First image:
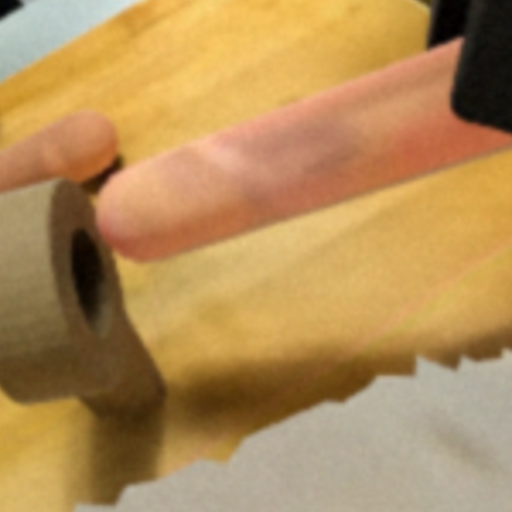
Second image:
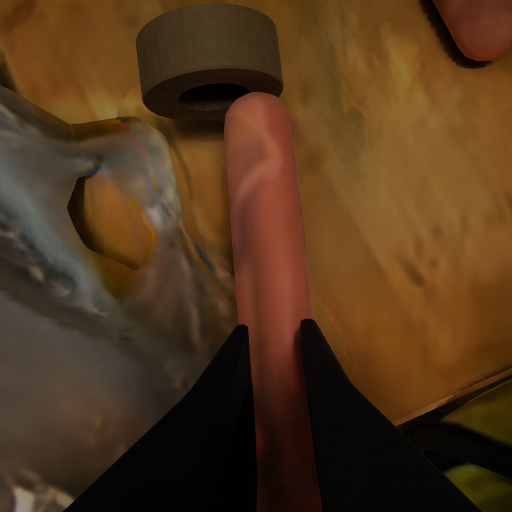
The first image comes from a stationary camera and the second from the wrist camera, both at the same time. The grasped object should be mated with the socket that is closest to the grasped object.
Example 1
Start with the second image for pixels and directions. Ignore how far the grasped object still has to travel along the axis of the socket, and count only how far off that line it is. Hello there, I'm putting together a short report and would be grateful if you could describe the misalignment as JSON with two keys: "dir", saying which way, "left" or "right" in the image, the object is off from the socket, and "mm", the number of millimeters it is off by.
{"dir": "right", "mm": 11.3}
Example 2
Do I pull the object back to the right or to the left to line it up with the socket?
left
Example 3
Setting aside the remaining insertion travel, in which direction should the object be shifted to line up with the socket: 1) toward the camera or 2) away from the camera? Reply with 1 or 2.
2
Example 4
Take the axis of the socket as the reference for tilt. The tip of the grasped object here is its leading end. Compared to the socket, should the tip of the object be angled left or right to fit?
Left.
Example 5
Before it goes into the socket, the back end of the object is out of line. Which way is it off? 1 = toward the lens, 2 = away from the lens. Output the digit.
1
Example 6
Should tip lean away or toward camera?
toward
